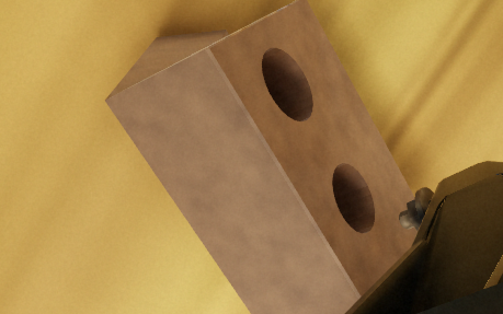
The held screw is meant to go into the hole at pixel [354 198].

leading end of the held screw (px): (403, 221)
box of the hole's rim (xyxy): [332, 163, 374, 233]
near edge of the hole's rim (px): (336, 203)
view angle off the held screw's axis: 63°
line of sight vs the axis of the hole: 61°
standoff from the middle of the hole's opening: 6.1 mm
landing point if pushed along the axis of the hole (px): (379, 229)
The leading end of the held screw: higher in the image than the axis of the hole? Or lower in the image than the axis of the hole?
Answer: lower
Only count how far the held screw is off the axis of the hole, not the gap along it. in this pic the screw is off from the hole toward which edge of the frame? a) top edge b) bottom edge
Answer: b
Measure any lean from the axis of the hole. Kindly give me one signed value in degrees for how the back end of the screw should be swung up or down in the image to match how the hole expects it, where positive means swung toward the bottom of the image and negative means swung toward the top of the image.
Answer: +3°
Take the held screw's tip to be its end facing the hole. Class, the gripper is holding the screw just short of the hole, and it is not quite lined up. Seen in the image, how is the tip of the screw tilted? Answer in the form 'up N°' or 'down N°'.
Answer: down 3°
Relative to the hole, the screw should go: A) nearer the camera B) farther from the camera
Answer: A
